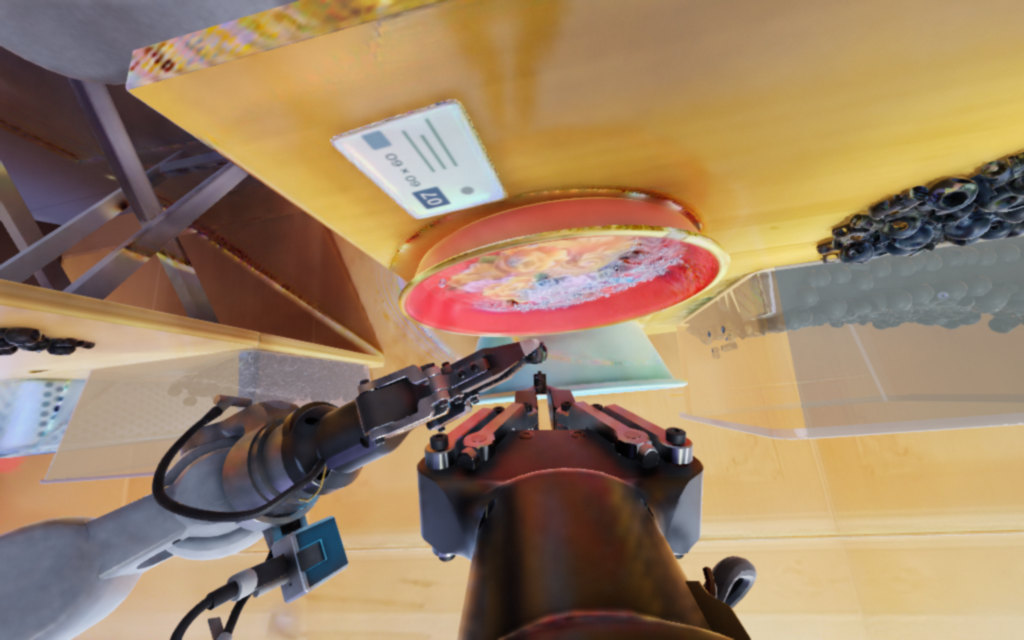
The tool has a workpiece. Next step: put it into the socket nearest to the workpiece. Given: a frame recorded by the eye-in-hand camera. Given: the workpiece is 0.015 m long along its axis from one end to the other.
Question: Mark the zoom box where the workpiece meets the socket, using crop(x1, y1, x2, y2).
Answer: crop(500, 330, 600, 430)
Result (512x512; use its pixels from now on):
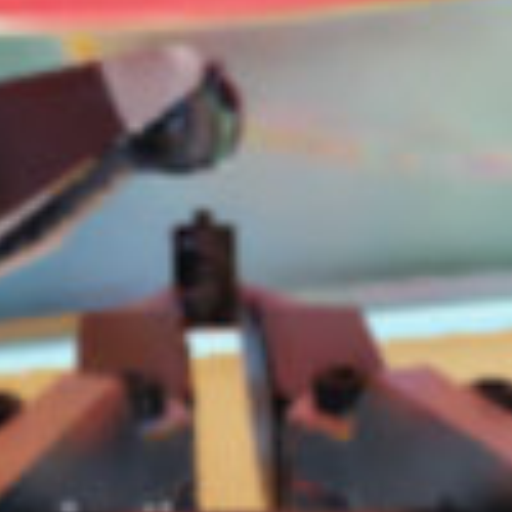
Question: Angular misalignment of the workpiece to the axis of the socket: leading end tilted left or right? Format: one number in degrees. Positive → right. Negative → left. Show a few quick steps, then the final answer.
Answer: Leading end at (202, 211)
10 mm back along its center line: (206, 289)
If it were straight, that would be at (210, 289)
The difference has a component of 4.6 px left
At about 7.85 px/mm, that's 4.6 / 7.85 = 0.6 mm
Its rear end leans asin(0.6 / 10) = 3° that way, so its leading end points right
Answer: +3
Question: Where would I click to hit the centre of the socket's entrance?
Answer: (182, 170)
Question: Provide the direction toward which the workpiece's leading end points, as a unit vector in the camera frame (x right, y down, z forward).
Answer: [-0.03, -0.96, 0.28]
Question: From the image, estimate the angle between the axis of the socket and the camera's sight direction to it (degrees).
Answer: 84
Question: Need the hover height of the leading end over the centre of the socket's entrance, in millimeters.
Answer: 6.2
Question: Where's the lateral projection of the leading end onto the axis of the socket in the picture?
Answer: (187, 216)
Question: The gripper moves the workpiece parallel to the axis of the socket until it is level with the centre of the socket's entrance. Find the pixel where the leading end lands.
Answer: (197, 163)
